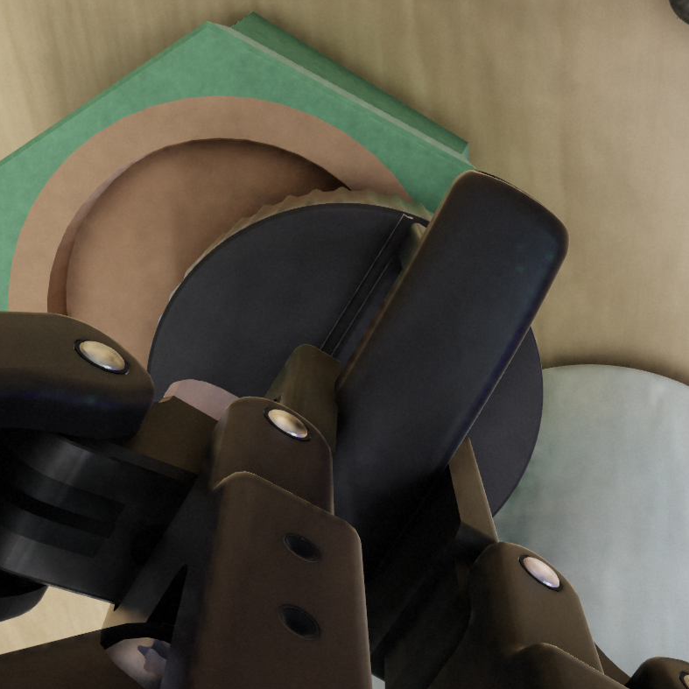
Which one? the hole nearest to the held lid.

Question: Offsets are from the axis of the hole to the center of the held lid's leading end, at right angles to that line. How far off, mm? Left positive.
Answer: -24 mm

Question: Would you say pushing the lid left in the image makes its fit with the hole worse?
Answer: No

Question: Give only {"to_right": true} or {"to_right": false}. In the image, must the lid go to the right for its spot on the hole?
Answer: {"to_right": false}
